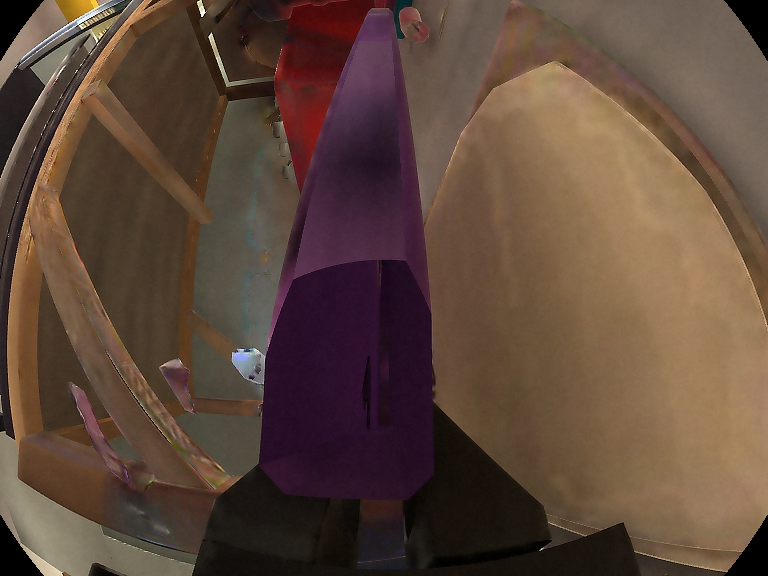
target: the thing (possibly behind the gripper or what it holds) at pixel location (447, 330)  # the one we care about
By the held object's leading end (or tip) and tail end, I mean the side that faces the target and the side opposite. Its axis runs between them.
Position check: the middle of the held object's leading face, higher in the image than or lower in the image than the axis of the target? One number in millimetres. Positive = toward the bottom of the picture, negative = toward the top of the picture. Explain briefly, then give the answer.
Leading end at (393, 276), target at (447, 330)
Gap along the axis ≈ 19.4 mm
Pushed straight on, it lands at (433, 275)
Its miss has a component of 55.2 px toward the top of the picture
Scale that way ≈ 2.24 px/mm
Offset = 55.2 / 2.24 = 24.6 mm
Final answer: -24.6
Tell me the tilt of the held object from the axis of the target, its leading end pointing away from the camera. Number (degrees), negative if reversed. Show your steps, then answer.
If it were straight, the held object would be seen about 81° from end-on
It's seen about 89° from end-on
Its tail end leans 89 - 81 = 8° further from the camera, so its leading end points nearer to the camera
Final answer: -8
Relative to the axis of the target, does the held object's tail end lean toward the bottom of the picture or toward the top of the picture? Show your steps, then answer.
Leading end at (393, 276)
10 mm back along its center line: (371, 276)
If it were straight, that would be at (371, 276)
The difference has a component of 0.6 px toward the top of the picture
At about 2.15 px/mm, that's 0.6 / 2.15 = 0.3 mm
Its tail end leans asin(0.3 / 10) = 2° that way, so its leading end points toward the bottom of the picture
Final answer: up
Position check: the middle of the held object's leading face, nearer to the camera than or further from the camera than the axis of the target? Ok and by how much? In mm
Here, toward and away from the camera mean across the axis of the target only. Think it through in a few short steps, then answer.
Leading end at (393, 276), target at (447, 330)
Gap along the axis ≈ 19.4 mm
Pushed straight on, it lands at (433, 275)
Its miss has a component of 12.3 px further from the camera
Scale that way ≈ 0.68 px/mm
Offset = 12.3 / 0.68 = 18.1 mm
Final answer: further, 18.1 mm
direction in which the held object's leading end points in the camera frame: [1.00, 0.00, -0.01]
